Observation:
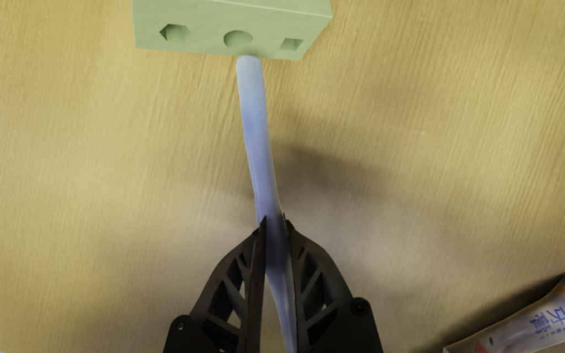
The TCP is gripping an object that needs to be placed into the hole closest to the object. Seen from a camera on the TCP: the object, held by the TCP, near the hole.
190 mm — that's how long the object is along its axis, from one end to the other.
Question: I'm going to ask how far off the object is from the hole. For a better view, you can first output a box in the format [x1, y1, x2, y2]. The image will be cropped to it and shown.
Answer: [160, 0, 330, 170]
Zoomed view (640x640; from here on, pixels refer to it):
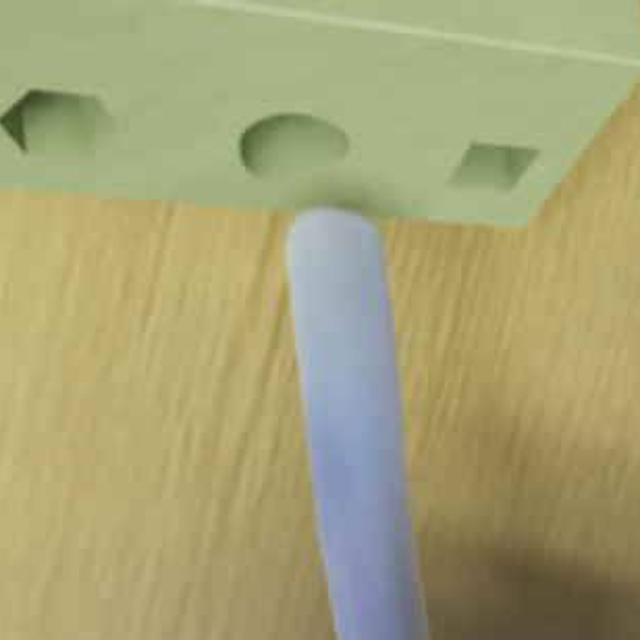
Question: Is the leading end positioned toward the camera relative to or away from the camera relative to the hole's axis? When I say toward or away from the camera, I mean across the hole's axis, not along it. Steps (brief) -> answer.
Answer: Leading end at (328, 222), hole at (292, 148)
Gap along the axis ≈ 16.4 mm
Pushed straight in, it lands at (313, 123)
Its miss has a component of 23.1 px toward the camera
Scale that way ≈ 4.03 px/mm
Offset = 23.1 / 4.03 = 5.7 mm
=> Toward
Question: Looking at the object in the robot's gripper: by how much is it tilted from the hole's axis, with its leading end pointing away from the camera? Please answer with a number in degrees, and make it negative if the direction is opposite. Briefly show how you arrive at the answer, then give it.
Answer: Leading end at (328, 222)
50 mm back along its center line: (372, 546)
If it were straight, that would be at (375, 546)
The difference has a component of 0.9 px toward the camera
At about 1.98 px/mm, that's 0.9 / 1.98 = 0.5 mm
Its tail end leans asin(0.5 / 50) = 1° that way, so its leading end points away from the camera
=> 1
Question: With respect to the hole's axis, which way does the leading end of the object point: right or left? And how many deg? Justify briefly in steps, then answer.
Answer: Leading end at (328, 222)
50 mm back along its center line: (372, 546)
If it were straight, that would be at (375, 546)
The difference has a component of 3.0 px left
At about 7.14 px/mm, that's 3.0 / 7.14 = 0.4 mm
Its tail end leans asin(0.4 / 50) = 0° that way
=> 0 degrees
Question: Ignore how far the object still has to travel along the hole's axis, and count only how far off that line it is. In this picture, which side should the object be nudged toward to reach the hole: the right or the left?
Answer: It should be nudged toward the left.
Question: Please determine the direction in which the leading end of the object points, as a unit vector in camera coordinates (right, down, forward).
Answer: [-0.14, -0.97, 0.18]
